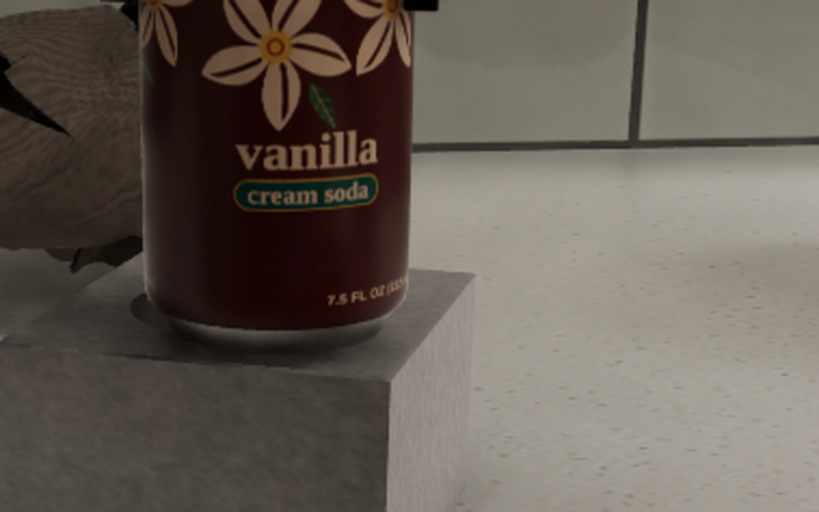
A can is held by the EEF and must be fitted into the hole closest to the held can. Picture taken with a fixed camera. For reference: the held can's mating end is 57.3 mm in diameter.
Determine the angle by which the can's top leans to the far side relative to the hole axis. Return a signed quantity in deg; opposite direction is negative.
-1
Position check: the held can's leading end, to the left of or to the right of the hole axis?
right
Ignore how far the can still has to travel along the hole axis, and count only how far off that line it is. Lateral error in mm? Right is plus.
4.6 mm
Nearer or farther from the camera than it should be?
nearer
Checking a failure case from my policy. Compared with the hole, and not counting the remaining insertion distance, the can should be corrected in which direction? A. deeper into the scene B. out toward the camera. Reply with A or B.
A
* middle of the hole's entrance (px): (255, 306)
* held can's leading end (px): (275, 326)
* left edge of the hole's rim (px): (129, 305)
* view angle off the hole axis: 76°
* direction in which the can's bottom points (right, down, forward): [0.00, 0.95, 0.32]
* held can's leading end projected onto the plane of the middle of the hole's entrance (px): (275, 332)
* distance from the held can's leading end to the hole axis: 0.0227 m
